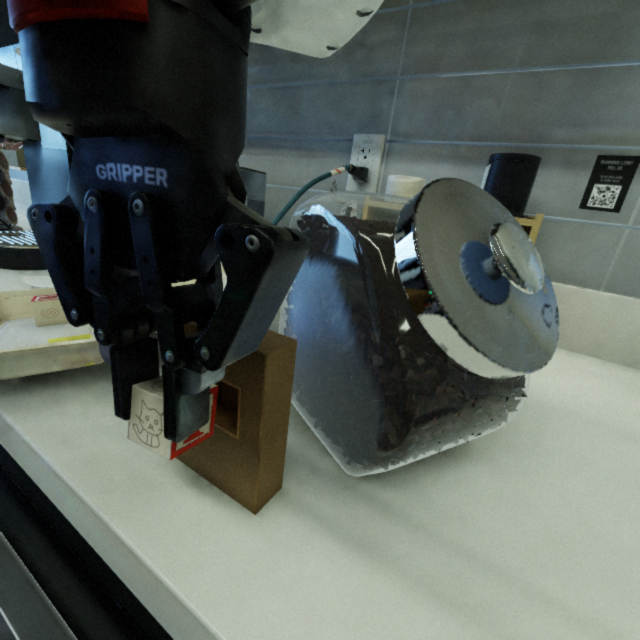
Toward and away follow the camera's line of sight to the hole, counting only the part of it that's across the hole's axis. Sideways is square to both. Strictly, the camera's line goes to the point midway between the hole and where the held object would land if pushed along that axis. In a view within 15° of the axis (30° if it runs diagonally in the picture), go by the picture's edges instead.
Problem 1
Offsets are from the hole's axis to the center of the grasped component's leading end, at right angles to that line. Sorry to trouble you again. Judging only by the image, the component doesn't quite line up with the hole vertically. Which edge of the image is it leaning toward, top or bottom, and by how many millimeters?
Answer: Top, 6 mm

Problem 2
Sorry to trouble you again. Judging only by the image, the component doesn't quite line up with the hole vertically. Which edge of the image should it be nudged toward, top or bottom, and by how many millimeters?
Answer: Bottom, 6 mm

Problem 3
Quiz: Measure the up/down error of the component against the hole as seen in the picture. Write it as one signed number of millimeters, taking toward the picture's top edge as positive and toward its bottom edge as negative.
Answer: +6 mm

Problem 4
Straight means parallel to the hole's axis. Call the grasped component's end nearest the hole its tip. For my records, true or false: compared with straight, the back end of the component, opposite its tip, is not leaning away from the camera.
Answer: True

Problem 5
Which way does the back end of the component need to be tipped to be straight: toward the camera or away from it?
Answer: The back end needs to be tipped away from the camera.

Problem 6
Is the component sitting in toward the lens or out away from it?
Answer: out

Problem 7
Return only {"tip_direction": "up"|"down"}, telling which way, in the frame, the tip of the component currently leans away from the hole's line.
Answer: {"tip_direction": "down"}
